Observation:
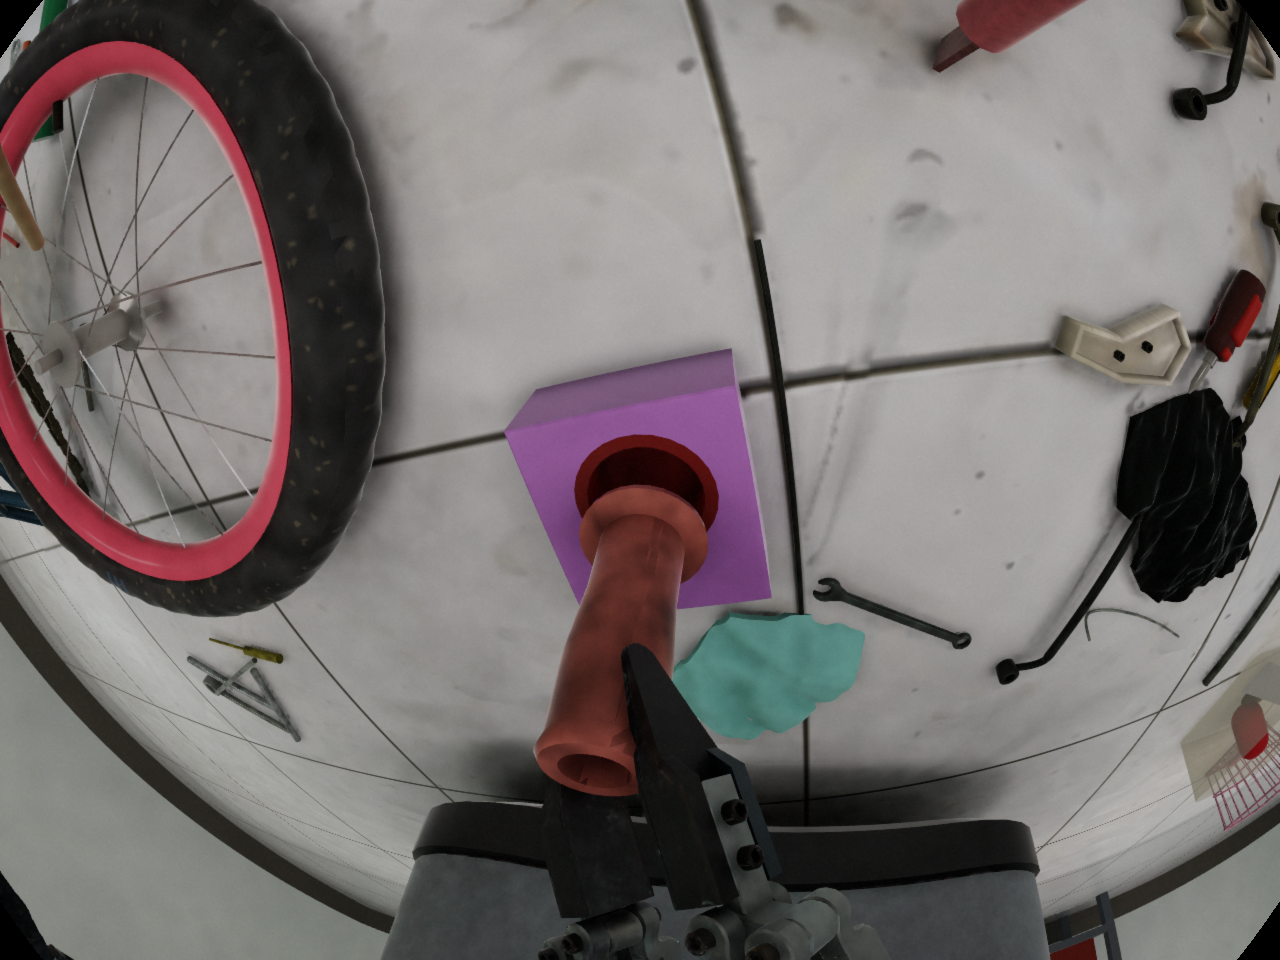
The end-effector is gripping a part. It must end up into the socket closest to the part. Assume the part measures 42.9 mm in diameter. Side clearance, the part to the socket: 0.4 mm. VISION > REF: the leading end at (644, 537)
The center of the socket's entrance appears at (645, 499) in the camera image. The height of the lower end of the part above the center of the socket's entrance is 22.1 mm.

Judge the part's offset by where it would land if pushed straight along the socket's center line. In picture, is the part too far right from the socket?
Yes

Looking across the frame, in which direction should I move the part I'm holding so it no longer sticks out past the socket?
To the left.

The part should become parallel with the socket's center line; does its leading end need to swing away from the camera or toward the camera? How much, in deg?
0°
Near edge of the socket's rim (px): (655, 448)
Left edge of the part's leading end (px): (582, 524)
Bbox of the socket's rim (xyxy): [587, 447, 705, 545]
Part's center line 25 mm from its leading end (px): (633, 588)
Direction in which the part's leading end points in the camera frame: [0.13, -0.52, 0.84]
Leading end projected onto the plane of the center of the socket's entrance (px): (651, 500)
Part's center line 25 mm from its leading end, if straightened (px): (634, 589)
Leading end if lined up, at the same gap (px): (637, 536)
